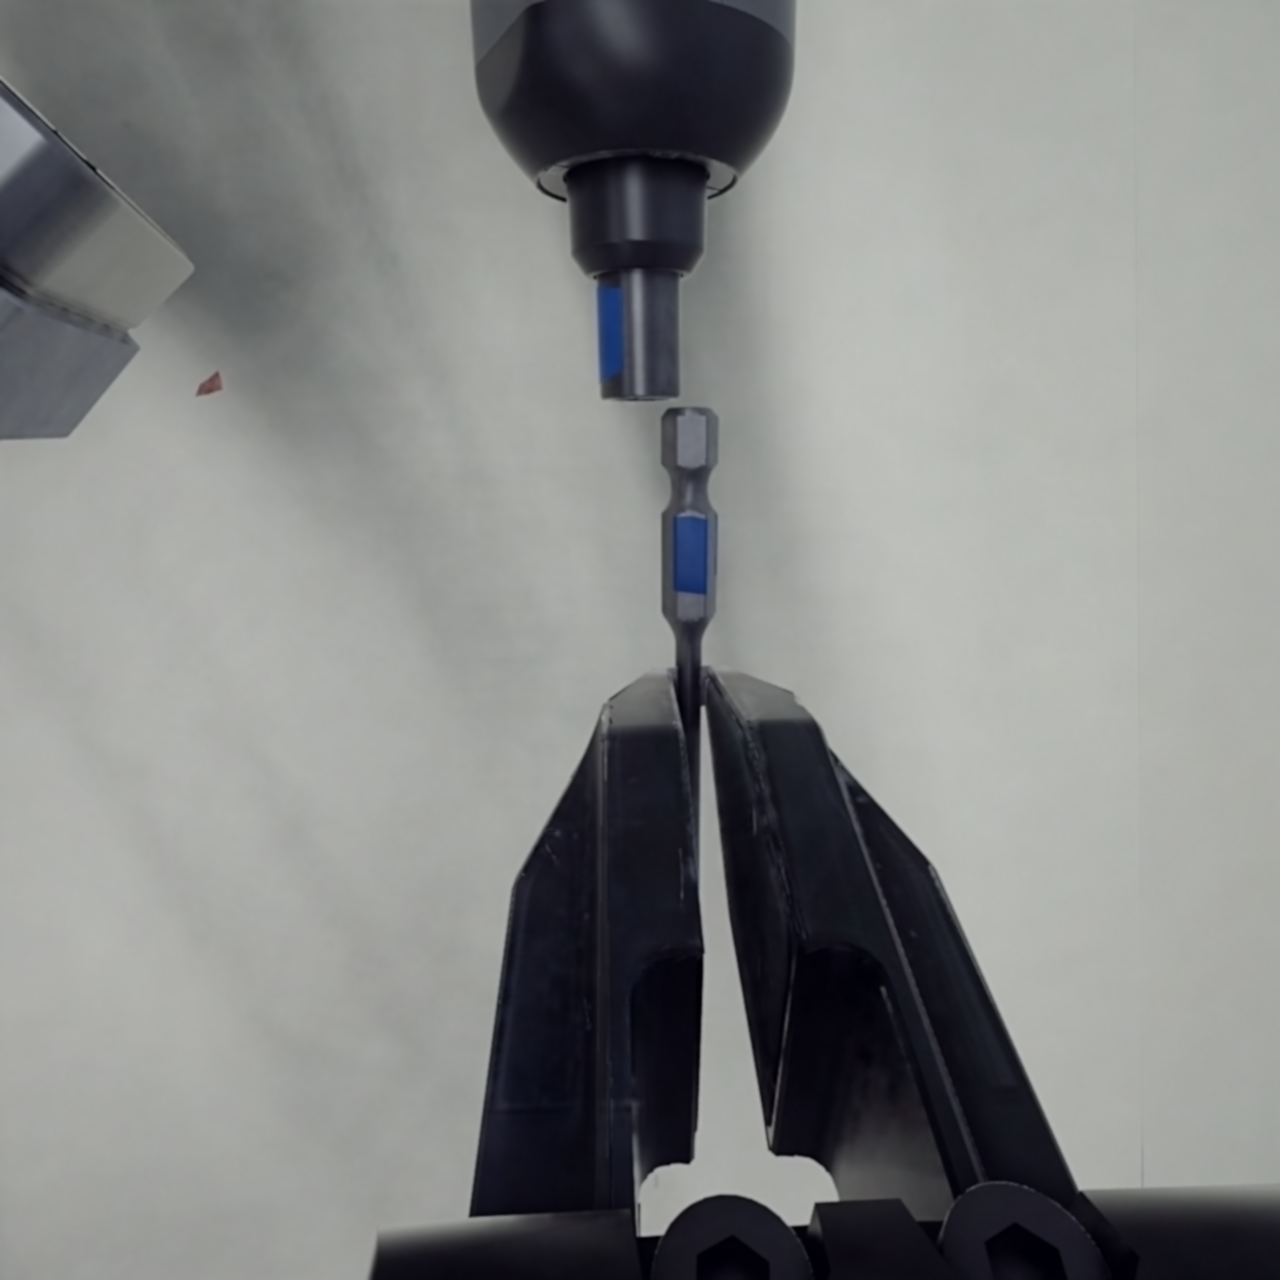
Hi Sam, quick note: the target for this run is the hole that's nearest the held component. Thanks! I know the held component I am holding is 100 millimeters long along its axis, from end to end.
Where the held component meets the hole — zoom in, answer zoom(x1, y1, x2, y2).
zoom(560, 370, 880, 690)
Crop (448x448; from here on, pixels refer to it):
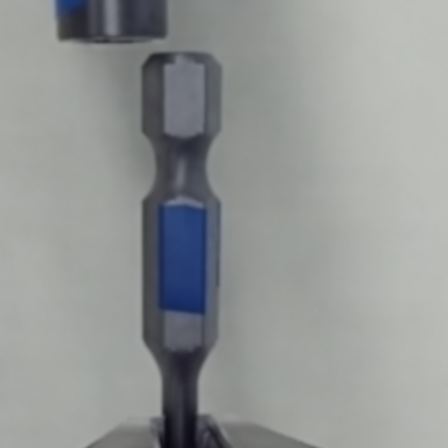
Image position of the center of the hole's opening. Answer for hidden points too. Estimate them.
(112, 41)
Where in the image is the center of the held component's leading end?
(181, 52)
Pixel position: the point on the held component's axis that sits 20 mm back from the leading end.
(180, 280)
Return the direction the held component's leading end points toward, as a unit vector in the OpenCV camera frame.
[-0.01, -0.97, -0.24]
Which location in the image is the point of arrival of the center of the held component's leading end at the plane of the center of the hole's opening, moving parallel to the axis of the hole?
(181, 39)
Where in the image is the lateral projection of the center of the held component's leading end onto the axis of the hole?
(113, 54)
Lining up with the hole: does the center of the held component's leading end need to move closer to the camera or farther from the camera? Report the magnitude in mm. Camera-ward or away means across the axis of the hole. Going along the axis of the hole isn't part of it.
Unclear from this view: somewhere between 8.0 mm closer and 7.0 mm farther. A closer look or another angle would help.
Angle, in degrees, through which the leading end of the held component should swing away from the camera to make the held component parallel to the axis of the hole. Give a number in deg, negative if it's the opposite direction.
-1
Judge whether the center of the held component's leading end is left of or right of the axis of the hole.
Right
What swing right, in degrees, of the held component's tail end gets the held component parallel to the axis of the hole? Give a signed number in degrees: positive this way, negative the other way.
0
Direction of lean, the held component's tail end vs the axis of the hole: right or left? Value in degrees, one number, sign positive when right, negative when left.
0
